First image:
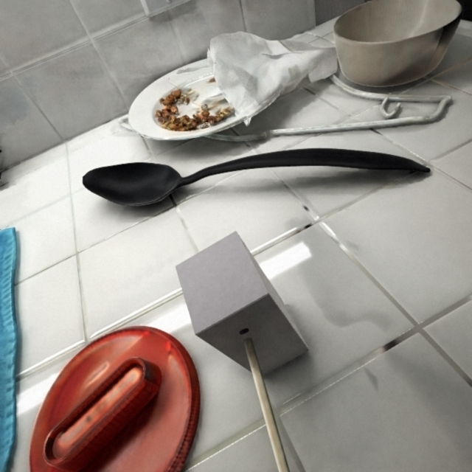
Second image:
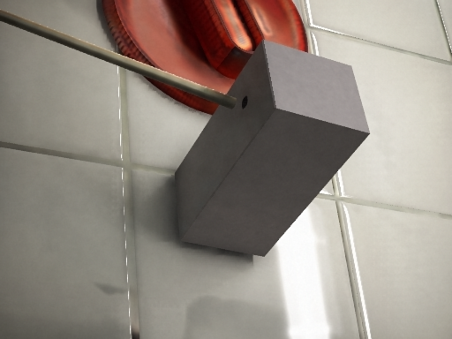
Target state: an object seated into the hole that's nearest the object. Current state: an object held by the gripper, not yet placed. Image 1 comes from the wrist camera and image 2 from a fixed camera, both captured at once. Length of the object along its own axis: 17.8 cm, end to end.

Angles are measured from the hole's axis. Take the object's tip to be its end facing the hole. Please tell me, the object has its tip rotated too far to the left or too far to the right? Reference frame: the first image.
Too far to the right.

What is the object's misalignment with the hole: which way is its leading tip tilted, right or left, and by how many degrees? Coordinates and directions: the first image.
Right, 7 degrees

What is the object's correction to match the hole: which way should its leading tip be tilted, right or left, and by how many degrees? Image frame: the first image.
Left, 7 degrees

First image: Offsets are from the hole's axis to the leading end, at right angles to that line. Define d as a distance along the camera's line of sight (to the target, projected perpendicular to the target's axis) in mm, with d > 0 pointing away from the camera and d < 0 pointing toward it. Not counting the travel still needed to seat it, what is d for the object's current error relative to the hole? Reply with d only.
2.7
